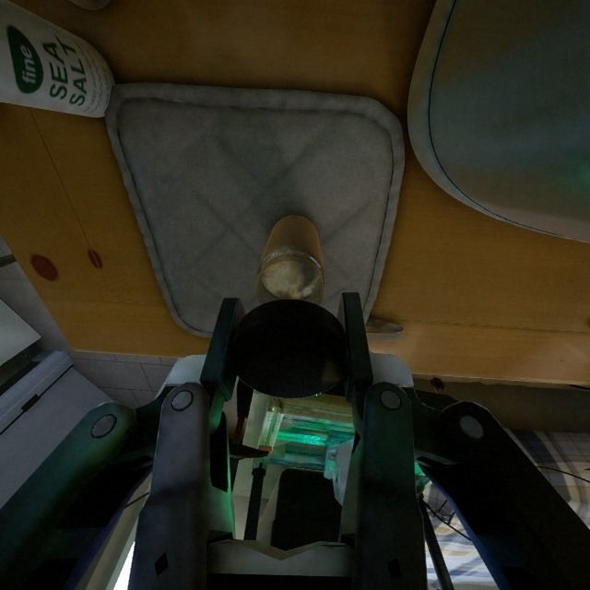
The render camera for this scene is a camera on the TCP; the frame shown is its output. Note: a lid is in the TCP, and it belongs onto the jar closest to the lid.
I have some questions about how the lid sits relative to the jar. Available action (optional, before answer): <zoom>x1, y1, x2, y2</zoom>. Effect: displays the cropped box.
<zoom>220, 230, 400, 410</zoom>
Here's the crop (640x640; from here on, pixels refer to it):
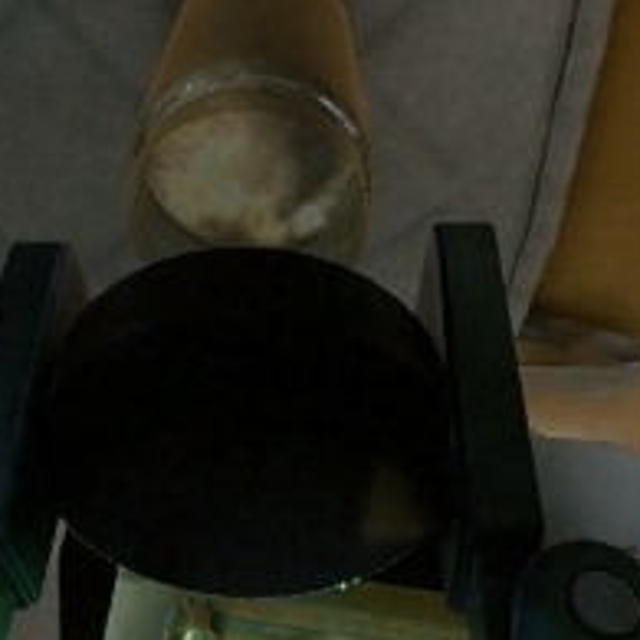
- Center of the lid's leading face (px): [249, 401]
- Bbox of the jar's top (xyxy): [126, 111, 369, 318]
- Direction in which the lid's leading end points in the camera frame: [0.02, -0.56, 0.83]
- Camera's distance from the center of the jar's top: 12.2 cm
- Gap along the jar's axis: 35 mm
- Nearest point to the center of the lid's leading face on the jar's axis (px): [230, 385]
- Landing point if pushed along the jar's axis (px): [262, 236]

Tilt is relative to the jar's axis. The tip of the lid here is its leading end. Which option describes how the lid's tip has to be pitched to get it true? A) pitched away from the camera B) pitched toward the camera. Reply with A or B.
A

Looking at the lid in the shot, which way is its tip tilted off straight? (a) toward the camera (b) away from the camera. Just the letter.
a

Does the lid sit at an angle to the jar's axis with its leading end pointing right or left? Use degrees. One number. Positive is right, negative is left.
-1

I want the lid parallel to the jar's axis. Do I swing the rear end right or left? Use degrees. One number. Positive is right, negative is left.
-1

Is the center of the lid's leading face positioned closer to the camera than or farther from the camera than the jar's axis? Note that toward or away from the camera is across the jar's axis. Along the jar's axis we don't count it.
Farther

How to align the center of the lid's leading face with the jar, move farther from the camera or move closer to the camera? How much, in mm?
2 mm closer

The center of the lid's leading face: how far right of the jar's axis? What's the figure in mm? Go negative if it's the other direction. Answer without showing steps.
+2

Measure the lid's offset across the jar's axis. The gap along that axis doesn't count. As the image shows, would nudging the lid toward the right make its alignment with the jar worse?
Yes
